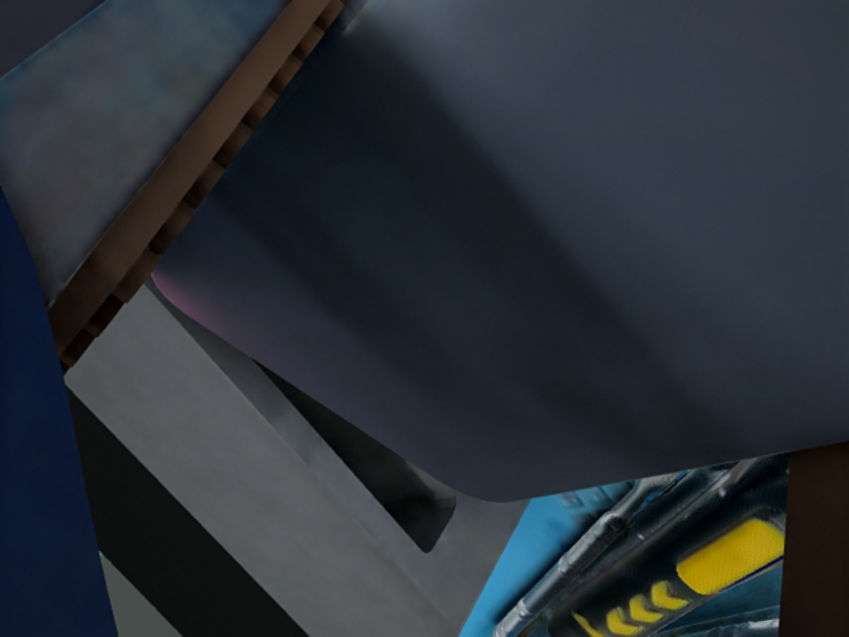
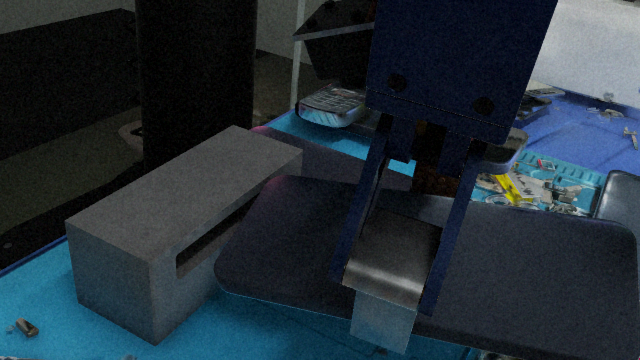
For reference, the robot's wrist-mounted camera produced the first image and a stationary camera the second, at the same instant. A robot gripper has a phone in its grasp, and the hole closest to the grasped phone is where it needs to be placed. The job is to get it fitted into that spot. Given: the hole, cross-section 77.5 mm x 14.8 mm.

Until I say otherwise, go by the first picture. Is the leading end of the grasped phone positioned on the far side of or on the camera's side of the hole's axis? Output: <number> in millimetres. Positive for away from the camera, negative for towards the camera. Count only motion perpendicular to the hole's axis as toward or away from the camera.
-3
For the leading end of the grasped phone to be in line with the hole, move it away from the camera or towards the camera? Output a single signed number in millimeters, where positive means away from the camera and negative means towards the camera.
3
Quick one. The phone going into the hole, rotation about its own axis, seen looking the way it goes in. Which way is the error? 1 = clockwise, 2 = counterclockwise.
2
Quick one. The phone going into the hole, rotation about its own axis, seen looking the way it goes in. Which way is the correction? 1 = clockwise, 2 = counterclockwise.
1
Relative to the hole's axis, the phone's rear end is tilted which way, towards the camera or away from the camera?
towards
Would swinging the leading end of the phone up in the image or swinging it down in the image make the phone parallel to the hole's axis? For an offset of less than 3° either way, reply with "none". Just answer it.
up
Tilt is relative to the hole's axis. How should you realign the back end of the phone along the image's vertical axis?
Tilt it down
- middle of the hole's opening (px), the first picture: [318, 380]
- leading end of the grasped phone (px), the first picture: [330, 380]
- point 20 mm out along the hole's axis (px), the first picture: [386, 355]
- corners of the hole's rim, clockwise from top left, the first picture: [145, 238], [200, 191], [462, 499], [427, 557]
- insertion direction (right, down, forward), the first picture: [-0.65, 0.26, 0.71]
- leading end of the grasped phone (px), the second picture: [243, 226]
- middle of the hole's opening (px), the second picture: [230, 226]
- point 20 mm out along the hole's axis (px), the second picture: [265, 241]
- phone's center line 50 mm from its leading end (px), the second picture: [343, 244]
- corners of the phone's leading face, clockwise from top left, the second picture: [268, 177], [271, 192], [215, 282], [209, 267]
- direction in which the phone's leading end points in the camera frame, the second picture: [-0.93, -0.13, 0.34]
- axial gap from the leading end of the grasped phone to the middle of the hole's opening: 7 mm
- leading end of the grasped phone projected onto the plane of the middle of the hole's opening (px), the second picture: [231, 221]
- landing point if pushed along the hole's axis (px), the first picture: [307, 388]
